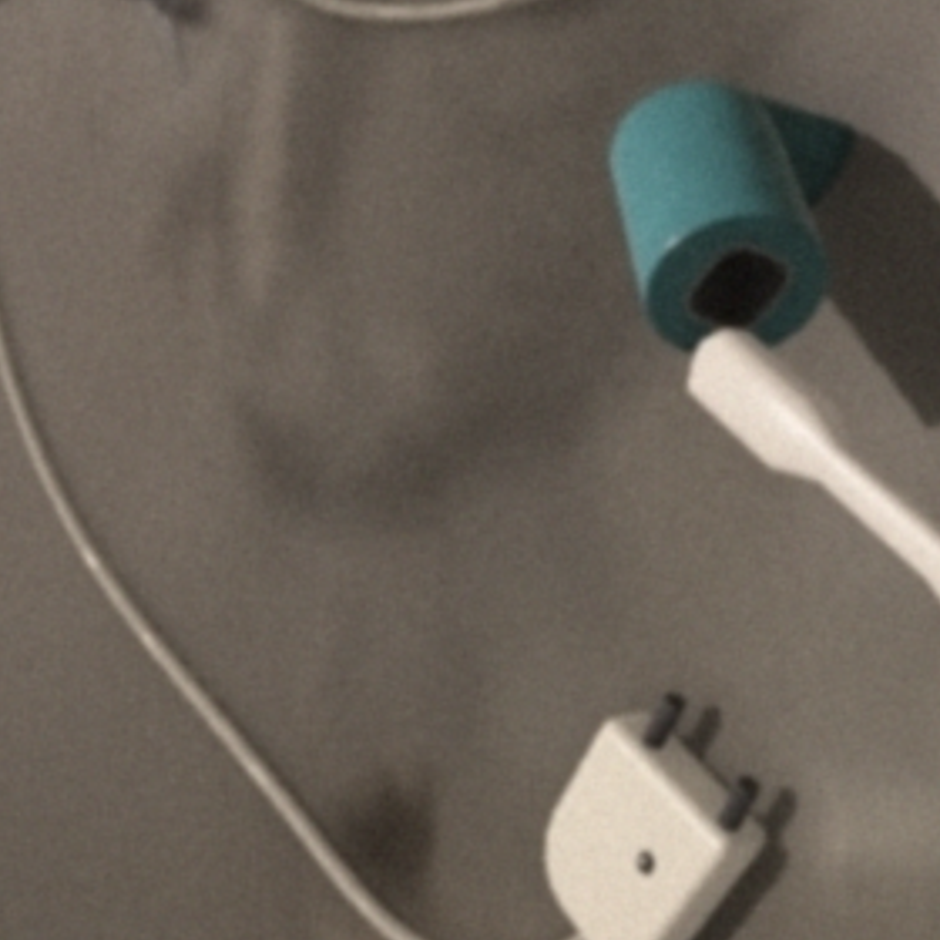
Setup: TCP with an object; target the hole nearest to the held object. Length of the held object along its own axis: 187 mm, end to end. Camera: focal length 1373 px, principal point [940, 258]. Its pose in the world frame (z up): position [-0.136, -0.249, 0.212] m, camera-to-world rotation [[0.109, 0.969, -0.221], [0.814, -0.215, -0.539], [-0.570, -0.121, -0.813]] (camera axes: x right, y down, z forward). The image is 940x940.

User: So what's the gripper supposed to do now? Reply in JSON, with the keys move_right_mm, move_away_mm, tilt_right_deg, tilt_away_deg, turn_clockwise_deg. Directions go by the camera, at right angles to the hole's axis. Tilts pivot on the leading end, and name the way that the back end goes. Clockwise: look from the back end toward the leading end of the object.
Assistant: {"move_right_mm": 7.6, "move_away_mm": 3.2, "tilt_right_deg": -24, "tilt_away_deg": -1, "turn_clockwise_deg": 0}
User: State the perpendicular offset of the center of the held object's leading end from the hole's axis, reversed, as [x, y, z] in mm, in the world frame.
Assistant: [0.3, 4.2, -7.0]
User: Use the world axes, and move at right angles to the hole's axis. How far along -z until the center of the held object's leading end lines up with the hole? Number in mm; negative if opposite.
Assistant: 7.0
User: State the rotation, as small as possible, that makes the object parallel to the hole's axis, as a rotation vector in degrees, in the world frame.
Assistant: [14, -11, -16]
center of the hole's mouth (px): [738, 289]
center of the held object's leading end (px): [706, 350]
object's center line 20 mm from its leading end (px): [784, 419]
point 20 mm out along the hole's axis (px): [764, 371]
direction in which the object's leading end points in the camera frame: [-0.66, -0.46, 0.59]
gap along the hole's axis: 15.4 mm
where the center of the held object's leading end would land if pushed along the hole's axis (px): [689, 288]
